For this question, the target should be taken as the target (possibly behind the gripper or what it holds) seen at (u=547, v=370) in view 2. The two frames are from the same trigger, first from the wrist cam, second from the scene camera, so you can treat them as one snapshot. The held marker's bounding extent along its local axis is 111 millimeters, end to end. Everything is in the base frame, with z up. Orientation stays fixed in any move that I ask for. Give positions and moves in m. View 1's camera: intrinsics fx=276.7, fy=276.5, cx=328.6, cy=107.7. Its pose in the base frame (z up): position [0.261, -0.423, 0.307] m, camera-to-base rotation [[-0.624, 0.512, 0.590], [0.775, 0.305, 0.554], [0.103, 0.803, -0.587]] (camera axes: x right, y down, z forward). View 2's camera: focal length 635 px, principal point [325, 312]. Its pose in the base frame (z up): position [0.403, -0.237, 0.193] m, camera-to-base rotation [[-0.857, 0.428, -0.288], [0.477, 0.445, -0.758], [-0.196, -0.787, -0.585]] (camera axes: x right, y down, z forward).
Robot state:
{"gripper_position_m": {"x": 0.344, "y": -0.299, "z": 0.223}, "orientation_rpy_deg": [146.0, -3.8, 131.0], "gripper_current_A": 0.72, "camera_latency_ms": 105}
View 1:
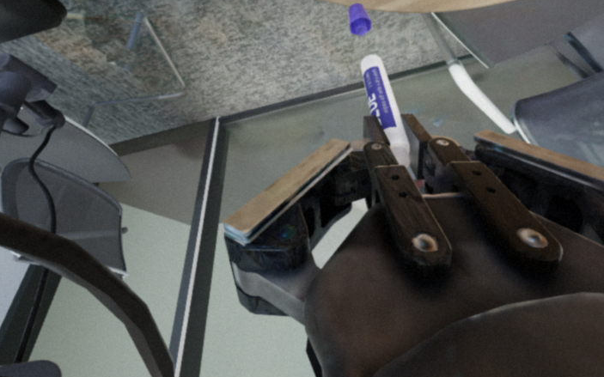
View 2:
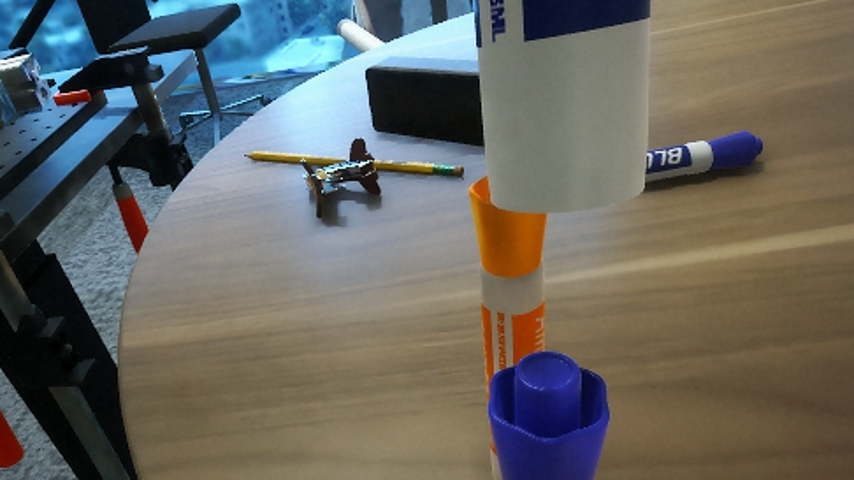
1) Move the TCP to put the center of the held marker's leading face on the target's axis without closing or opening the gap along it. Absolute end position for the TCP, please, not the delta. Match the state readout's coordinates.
{"x": 0.341, "y": -0.304, "z": 0.223}

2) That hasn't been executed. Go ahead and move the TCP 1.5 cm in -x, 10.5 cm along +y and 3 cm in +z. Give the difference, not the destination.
{"x": -0.015, "y": 0.105, "z": 0.030}
